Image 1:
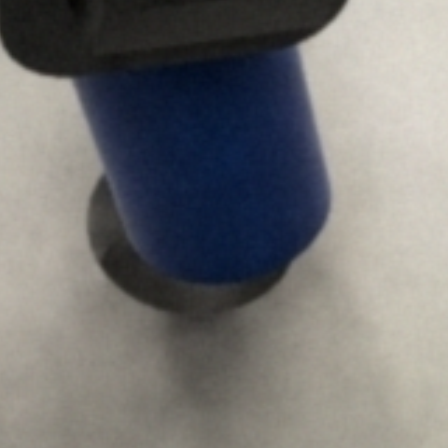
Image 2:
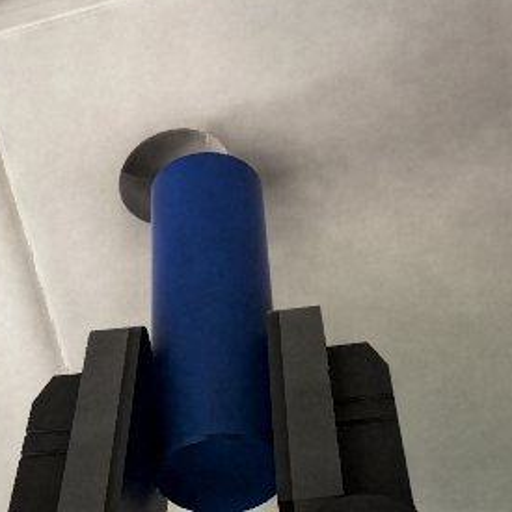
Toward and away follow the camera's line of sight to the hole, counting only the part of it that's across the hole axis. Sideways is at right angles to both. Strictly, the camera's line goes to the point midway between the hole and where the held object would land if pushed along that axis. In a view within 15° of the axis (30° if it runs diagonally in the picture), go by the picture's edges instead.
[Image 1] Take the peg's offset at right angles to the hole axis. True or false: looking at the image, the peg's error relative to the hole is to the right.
True
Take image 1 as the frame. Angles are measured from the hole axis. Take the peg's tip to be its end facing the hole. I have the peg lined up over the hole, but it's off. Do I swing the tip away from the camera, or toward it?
Away from the camera.
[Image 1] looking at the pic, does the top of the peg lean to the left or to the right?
left
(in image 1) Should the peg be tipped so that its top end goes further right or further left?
right
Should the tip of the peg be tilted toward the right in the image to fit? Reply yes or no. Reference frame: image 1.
no
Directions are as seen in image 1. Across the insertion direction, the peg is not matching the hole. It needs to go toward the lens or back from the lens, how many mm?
Back from the lens, 2.4 mm.
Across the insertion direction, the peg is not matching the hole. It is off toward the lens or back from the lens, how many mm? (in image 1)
Toward the lens, 2.4 mm.
